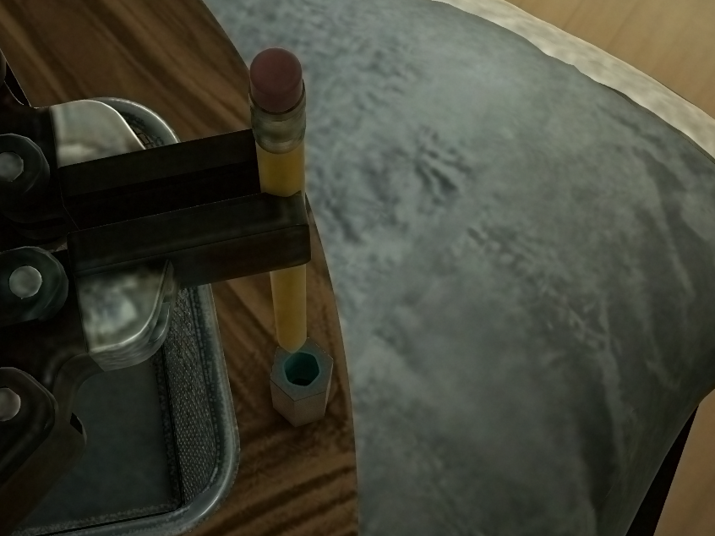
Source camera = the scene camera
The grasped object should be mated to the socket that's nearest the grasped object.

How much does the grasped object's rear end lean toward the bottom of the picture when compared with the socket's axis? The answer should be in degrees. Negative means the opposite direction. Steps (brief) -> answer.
Leading end at (292,351)
50 mm back along its center line: (289,302)
If it were straight, that would be at (290,304)
The difference has a component of 1.1 px toward the top of the picture
At about 4.39 px/mm, that's 1.1 / 4.39 = 0.3 mm
Its rear end leans asin(0.3 / 50) = 0° that way
So: 0
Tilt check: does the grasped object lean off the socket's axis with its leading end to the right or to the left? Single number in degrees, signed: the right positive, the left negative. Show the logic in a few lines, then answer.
Leading end at (292,351)
50 mm back along its center line: (289,302)
If it were straight, that would be at (290,304)
The difference has a component of 1.3 px to the left
At about 4.53 px/mm, that's 1.3 / 4.53 = 0.3 mm
Its rear end leans asin(0.3 / 50) = 0° that way
So: 0
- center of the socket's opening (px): (301,368)
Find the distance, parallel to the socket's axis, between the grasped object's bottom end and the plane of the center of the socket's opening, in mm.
Unclear from nearly end-on: about 0 to 26 mm. A side view would help.
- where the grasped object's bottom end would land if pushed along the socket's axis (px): (292,357)
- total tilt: 0°
